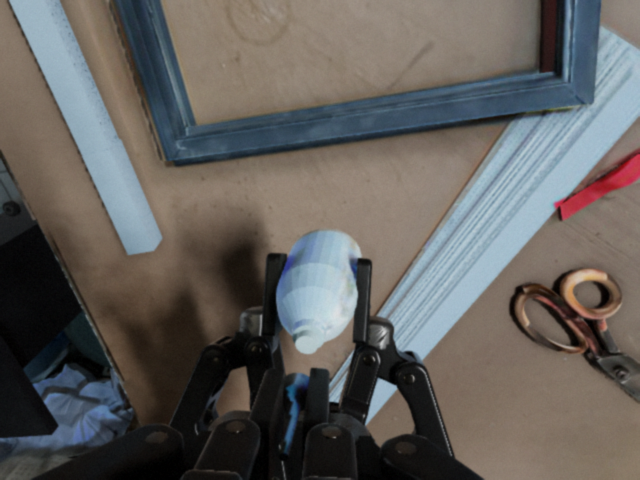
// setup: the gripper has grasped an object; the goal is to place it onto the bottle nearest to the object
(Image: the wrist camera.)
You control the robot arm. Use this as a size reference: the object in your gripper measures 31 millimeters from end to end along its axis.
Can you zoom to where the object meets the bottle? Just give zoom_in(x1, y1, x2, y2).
zoom_in(220, 270, 420, 470)
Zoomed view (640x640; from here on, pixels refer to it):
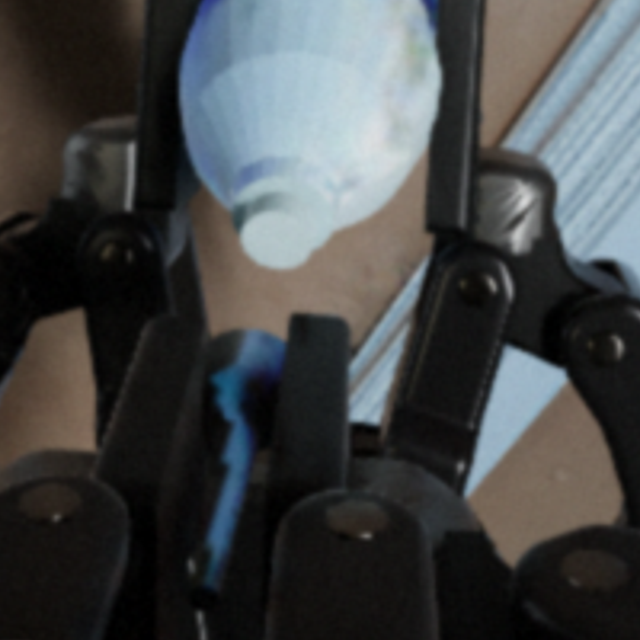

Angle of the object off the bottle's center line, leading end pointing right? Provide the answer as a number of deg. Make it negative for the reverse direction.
0

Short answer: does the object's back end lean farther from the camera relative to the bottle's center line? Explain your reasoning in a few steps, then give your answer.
If it were straight, the object would be seen about 46° from end-on
It's seen about 38° from end-on
Its back end leans 46 - 38 = 8° closer to the camera, so its leading end points farther from the camera
So: no

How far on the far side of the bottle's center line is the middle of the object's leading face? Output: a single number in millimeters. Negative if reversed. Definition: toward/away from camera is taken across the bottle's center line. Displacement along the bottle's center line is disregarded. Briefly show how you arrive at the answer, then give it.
Leading end at [248, 377], bottle at [277, 240]
Gap along the axis ≈ 18.5 mm
Pushed straight on, it lands at [272, 267]
Its miss has a component of 27.6 px farther from the camera
Scale that way ≈ 6.29 px/mm
Offset = 27.6 / 6.29 = 4.4 mm
So: 4.4

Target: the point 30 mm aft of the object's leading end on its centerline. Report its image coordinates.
[204, 582]

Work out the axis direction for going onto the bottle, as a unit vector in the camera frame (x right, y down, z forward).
[0.12, -0.44, 0.89]

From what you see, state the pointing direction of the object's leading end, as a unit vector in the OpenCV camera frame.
[0.09, -0.32, 0.94]

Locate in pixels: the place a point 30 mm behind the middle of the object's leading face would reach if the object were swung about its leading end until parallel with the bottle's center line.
[196, 613]
